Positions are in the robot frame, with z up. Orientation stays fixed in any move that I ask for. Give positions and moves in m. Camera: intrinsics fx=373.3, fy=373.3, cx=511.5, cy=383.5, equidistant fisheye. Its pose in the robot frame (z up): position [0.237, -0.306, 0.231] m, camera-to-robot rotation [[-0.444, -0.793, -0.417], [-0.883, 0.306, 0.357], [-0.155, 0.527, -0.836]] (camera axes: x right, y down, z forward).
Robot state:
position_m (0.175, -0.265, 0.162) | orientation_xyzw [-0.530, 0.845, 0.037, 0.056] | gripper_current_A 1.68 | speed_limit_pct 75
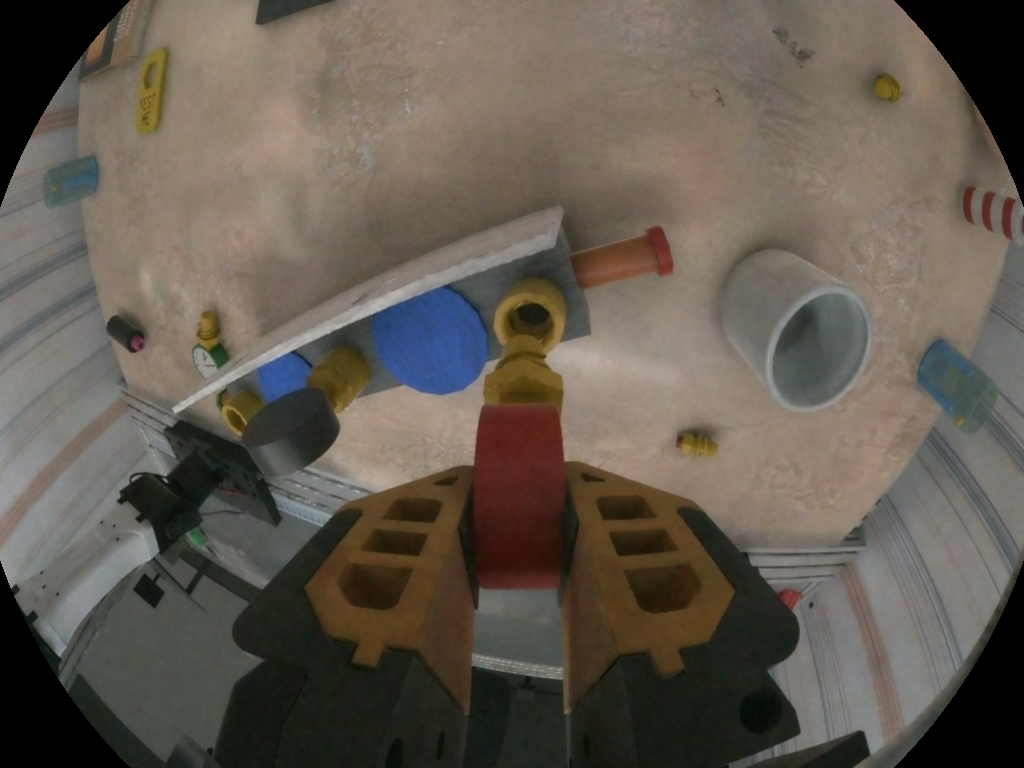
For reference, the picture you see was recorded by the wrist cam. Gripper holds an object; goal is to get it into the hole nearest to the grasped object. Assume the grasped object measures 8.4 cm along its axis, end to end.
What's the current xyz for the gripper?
(0.175, -0.265, 0.162)
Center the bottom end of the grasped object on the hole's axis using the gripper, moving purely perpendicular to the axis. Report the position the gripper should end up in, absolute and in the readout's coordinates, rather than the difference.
(0.175, -0.265, 0.162)
